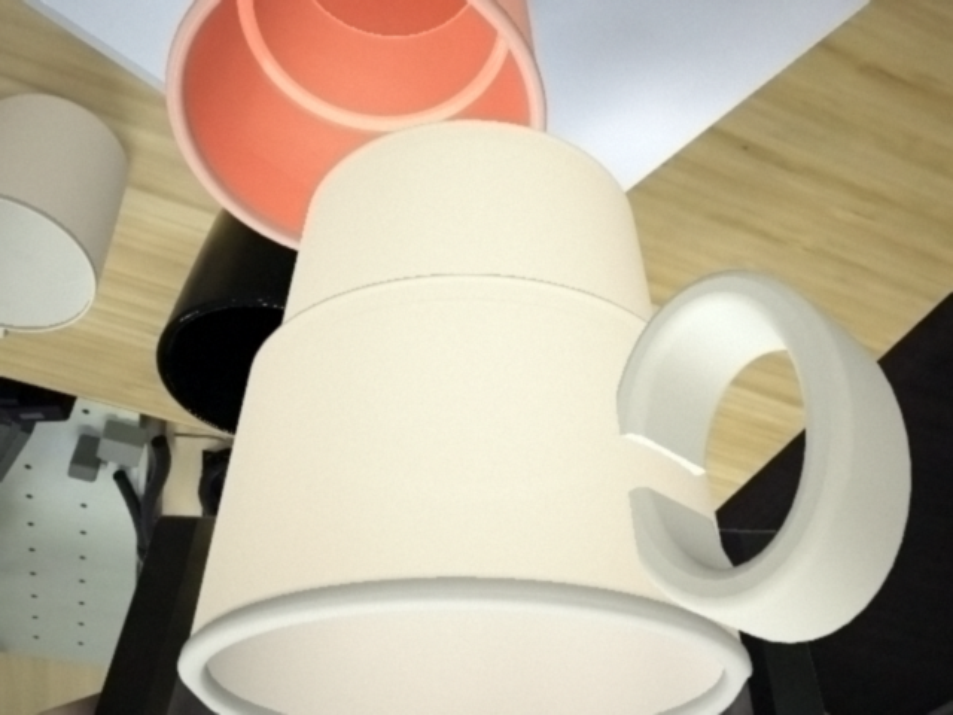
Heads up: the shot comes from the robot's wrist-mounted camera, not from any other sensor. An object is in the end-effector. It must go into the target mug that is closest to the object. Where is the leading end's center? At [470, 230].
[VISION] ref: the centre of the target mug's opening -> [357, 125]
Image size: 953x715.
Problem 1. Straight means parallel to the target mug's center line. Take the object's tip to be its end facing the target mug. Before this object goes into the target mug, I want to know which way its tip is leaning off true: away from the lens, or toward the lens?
Toward the lens

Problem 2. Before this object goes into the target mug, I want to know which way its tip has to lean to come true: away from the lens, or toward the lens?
Away from the lens

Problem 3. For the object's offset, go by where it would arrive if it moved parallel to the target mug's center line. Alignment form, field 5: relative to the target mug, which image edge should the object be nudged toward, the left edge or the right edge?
Left edge

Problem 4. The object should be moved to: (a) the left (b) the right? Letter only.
a

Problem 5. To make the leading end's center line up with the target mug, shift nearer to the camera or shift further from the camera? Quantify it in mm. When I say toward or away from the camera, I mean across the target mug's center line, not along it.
further, 4 mm

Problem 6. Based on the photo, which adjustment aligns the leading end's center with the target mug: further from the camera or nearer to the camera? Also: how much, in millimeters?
further, 4 mm

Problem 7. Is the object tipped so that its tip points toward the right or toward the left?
Its tip points toward the left.

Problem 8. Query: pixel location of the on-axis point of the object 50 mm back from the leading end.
[466, 556]

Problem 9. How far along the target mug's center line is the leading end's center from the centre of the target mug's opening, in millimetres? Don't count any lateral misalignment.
28 mm

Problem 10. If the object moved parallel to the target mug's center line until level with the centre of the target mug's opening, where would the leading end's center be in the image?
[474, 120]

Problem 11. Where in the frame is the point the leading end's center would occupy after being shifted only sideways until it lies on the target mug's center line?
[338, 235]

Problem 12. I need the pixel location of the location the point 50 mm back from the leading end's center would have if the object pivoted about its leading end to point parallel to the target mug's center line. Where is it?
[458, 521]

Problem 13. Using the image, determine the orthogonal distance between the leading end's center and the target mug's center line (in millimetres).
19 mm
